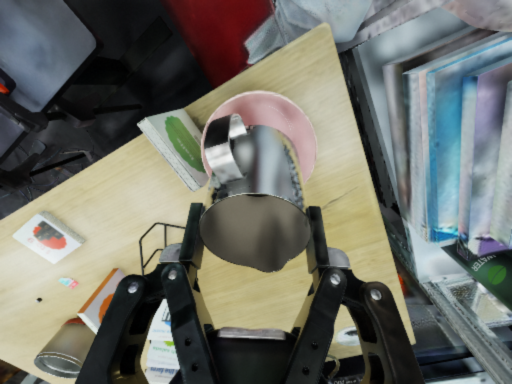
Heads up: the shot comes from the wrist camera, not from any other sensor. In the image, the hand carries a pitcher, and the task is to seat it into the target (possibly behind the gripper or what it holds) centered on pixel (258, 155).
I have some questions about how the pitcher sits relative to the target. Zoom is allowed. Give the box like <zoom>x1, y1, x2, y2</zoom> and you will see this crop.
<zoom>160, 30, 380, 250</zoom>
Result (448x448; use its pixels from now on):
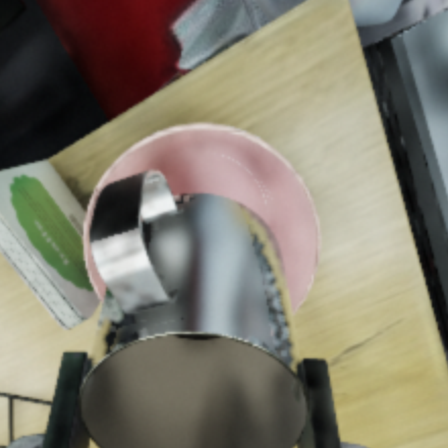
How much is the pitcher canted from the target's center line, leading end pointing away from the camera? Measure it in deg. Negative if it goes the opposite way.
-11.3
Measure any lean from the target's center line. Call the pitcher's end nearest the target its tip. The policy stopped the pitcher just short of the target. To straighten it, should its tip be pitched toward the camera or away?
Its tip should be pitched away from the camera.
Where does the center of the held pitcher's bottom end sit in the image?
(198, 275)
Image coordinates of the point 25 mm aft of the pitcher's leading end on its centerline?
(197, 307)
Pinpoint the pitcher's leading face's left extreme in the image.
(114, 270)
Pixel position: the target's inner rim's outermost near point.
(210, 128)
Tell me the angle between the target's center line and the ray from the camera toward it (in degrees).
17.3°
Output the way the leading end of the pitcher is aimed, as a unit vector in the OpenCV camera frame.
[0.03, -0.63, 0.78]
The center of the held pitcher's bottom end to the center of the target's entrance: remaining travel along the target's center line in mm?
Hard to tell at this size: roughly 26 to 49 mm. A closer look would help.
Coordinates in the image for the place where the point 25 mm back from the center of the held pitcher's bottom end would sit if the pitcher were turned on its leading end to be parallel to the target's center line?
(197, 296)
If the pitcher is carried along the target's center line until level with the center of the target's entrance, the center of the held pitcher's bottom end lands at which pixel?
(200, 255)
